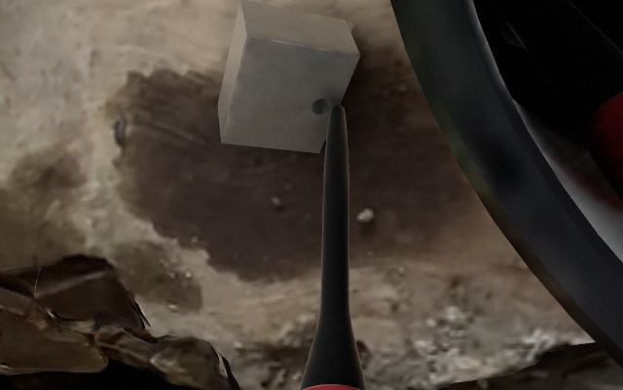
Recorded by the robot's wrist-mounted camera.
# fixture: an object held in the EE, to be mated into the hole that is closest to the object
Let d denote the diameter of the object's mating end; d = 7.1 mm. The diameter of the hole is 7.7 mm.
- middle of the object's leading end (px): [337, 107]
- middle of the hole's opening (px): [321, 106]
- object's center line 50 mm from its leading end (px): [336, 187]
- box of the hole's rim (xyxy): [311, 98, 331, 114]
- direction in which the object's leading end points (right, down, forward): [0.05, -0.63, 0.78]
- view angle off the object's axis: 29°
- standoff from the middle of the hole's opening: 0.9 mm
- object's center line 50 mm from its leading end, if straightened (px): [370, 204]
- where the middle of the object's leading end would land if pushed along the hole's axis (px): [336, 105]
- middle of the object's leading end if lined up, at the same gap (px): [321, 108]

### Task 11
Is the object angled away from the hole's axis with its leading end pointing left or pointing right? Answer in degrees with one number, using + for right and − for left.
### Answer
10

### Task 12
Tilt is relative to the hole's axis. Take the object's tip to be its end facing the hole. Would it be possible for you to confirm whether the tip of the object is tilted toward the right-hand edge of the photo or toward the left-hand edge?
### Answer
It is tilted toward the right-hand edge.

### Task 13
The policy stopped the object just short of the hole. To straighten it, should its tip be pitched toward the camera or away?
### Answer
Its tip should be pitched toward the camera.

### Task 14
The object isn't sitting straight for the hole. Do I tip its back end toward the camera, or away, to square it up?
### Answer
Away

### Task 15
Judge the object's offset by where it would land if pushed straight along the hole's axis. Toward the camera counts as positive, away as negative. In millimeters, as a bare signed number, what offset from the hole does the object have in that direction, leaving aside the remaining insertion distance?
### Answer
-2.0

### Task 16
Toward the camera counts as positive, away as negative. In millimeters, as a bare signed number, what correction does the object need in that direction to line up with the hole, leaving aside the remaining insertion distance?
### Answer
2.0
